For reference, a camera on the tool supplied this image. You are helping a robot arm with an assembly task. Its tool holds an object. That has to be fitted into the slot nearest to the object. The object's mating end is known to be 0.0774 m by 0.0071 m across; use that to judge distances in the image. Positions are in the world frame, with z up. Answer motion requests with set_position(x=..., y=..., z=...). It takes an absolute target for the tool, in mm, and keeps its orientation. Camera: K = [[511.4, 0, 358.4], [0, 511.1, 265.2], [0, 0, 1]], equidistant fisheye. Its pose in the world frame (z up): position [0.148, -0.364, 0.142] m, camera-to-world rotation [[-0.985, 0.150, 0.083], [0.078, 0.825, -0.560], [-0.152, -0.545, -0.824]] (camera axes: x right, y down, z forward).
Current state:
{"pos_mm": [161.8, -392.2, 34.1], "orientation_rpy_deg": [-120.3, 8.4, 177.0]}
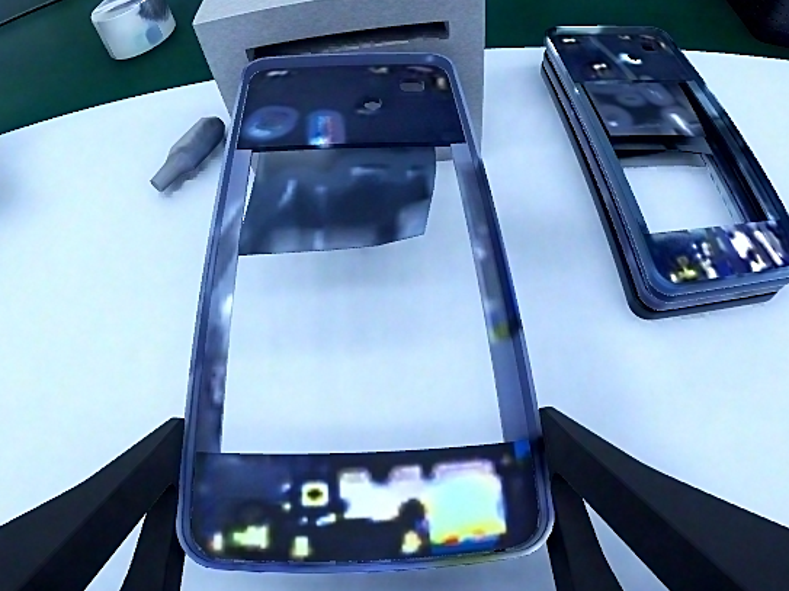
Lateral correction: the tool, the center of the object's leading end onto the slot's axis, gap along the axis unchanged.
set_position(x=161.6, y=-392.2, z=38.0)
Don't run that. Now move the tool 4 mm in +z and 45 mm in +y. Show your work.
Now at [161.8, -392.2, 34.1]
Move by [0.0, 45.0, 4.0]
x: 161.8 + 0.0 = 161.8
y: -392.2 + 45.0 = -347.2
z: 34.1 + 4.0 = 38.1
Final answer: set_position(x=161.8, y=-347.2, z=38.1)
